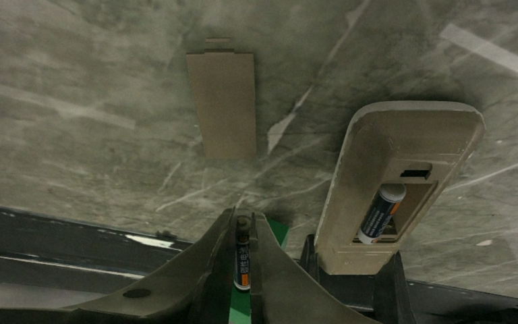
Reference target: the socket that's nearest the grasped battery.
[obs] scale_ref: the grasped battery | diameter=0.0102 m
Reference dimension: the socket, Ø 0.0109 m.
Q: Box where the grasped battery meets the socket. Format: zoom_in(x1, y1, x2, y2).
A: zoom_in(200, 224, 300, 324)
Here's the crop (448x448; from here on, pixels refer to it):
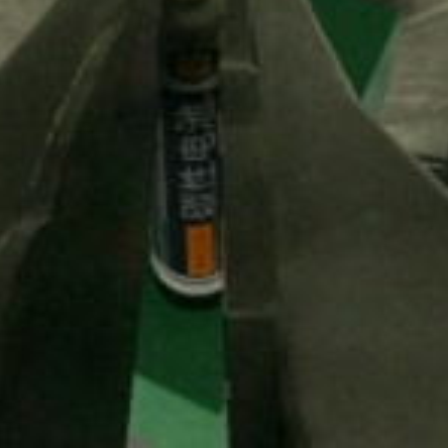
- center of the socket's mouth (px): [198, 261]
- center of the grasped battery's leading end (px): [198, 255]
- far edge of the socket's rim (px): [196, 214]
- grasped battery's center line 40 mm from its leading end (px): [189, 13]
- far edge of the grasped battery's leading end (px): [196, 214]
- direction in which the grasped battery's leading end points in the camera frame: [-0.01, 0.79, 0.62]
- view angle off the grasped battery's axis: 32°
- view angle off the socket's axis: 20°
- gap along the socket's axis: 3.2 mm
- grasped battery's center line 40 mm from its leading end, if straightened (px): [192, 92]
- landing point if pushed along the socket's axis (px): [198, 265]
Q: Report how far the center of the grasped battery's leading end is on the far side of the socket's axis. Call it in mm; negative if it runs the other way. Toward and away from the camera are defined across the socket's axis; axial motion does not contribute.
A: -0.4
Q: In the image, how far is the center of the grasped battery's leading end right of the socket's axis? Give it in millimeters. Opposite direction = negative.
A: 0.0
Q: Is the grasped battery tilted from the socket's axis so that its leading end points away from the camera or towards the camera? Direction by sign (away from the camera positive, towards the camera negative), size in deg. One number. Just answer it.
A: -12
